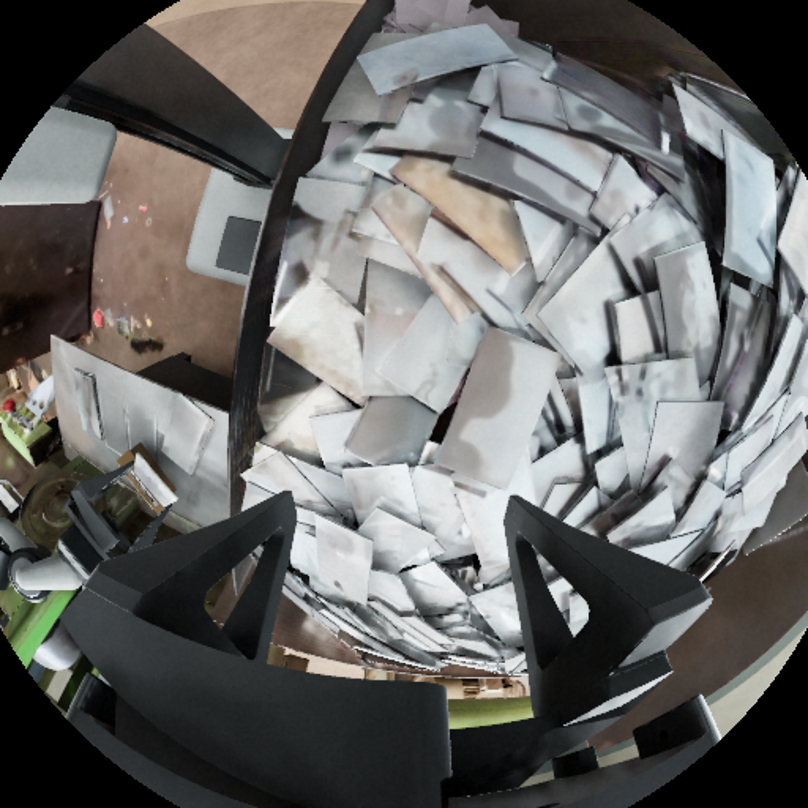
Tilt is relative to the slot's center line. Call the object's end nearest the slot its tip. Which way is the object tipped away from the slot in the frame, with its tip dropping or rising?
dropping

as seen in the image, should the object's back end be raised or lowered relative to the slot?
it should be lowered.

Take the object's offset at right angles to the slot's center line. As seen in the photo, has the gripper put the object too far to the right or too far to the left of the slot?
It has put it too far to the right.
